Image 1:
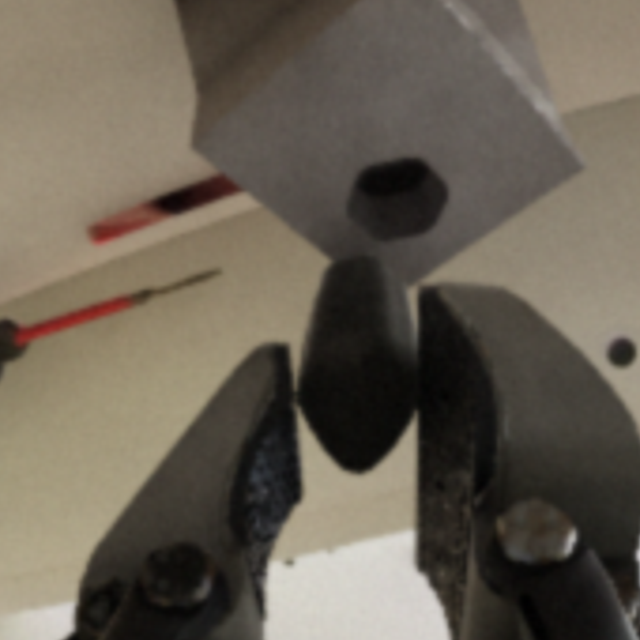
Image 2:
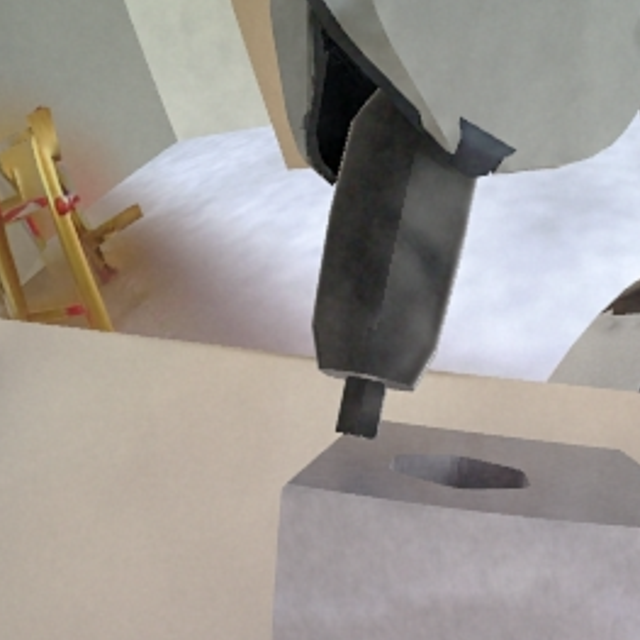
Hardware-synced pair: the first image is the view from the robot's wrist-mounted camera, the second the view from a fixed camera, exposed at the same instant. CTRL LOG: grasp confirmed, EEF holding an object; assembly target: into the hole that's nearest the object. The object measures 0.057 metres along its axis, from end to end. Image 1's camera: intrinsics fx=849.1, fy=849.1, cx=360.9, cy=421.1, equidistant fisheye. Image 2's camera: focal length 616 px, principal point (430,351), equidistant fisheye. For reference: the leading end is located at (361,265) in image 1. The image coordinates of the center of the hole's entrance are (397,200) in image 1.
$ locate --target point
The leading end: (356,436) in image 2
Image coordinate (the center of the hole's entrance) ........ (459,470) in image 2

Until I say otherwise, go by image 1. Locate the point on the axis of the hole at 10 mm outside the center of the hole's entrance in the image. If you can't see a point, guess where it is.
(404,232)

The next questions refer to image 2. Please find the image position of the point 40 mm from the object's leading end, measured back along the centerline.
(417,145)

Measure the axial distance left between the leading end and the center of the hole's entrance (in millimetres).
3.5 mm

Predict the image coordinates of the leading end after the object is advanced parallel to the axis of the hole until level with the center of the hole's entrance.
(353,463)

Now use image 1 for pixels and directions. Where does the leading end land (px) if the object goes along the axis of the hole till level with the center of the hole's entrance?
(359,254)

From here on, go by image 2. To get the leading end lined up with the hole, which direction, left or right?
Right

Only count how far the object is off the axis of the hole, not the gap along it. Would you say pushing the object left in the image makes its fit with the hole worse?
Yes

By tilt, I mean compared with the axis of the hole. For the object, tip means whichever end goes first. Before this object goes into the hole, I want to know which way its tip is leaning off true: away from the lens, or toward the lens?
Toward the lens

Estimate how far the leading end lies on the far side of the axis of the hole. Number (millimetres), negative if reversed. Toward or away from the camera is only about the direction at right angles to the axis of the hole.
-3.9

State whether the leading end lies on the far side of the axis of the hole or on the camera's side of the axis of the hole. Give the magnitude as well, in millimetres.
Camera's side, 3.9 mm

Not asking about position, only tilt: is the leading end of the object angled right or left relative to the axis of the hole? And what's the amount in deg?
Left, 4°

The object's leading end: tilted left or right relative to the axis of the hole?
Left
